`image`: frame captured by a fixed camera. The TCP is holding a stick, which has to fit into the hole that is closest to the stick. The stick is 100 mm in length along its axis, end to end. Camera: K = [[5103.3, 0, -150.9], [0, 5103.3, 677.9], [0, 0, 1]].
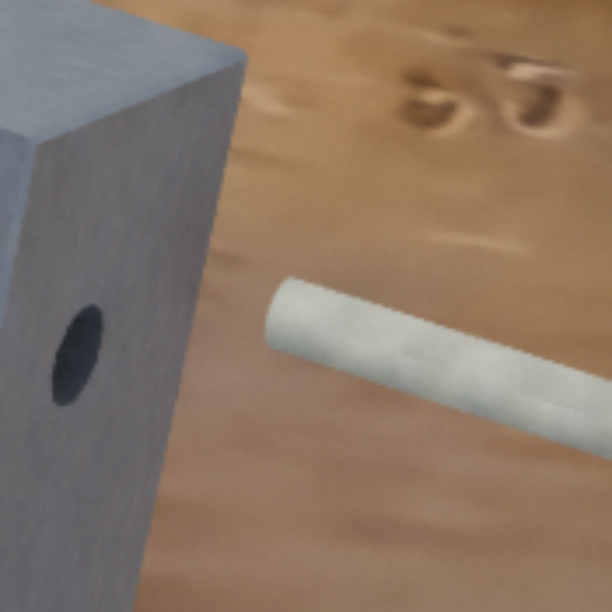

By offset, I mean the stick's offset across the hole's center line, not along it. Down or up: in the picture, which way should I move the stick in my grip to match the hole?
down
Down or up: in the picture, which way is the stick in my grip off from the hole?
up
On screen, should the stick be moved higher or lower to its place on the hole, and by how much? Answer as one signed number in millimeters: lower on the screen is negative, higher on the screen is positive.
-7 mm
